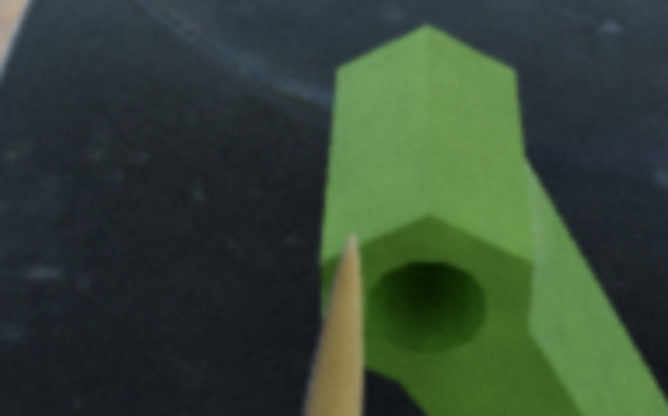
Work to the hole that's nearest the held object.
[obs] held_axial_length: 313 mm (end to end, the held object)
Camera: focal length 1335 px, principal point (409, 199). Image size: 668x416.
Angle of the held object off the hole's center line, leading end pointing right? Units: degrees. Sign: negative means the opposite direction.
+1

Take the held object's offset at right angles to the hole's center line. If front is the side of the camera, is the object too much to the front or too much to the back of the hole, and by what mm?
Too much to the front, 8.0 mm.

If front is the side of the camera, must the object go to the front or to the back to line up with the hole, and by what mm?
To the back, 8.0 mm.

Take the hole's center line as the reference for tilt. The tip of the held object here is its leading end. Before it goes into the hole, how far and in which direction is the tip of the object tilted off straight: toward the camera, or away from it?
4° toward the camera
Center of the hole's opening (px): (427, 308)
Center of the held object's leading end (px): (352, 237)
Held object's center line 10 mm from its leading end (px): (342, 336)
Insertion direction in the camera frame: [0.00, -0.60, 0.80]
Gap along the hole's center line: 1.4 mm
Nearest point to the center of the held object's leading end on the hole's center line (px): (427, 320)
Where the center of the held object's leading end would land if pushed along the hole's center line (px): (352, 225)
